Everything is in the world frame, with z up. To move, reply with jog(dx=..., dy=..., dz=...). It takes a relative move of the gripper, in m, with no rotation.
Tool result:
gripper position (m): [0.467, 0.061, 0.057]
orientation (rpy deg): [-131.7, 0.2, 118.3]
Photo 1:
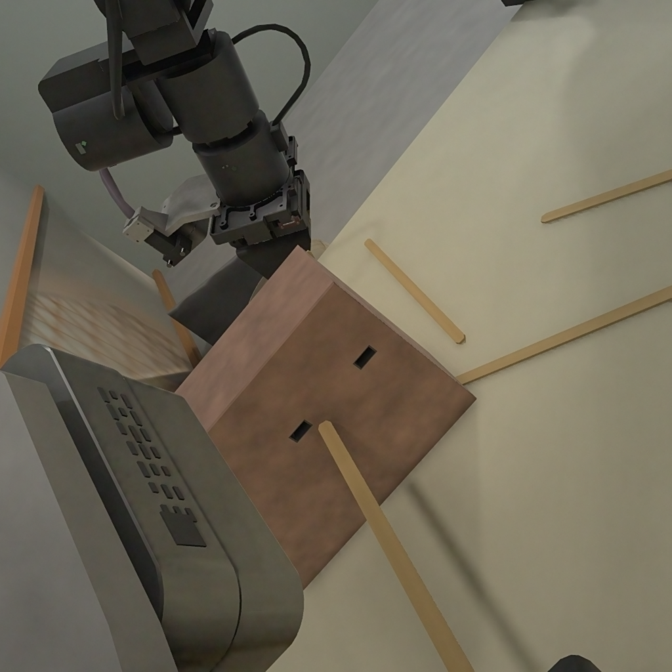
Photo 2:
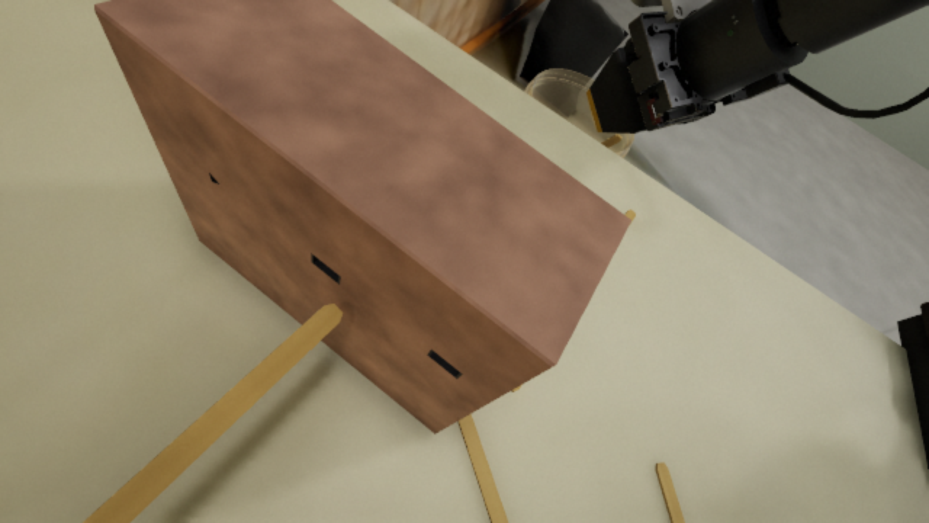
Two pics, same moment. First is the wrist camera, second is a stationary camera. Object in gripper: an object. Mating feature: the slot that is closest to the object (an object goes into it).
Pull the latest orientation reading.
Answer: [-131.7, 0.2, 118.3]
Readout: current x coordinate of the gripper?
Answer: 0.467 m
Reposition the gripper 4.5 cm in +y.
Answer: jog(dx=0.000, dy=0.045, dz=0.000)
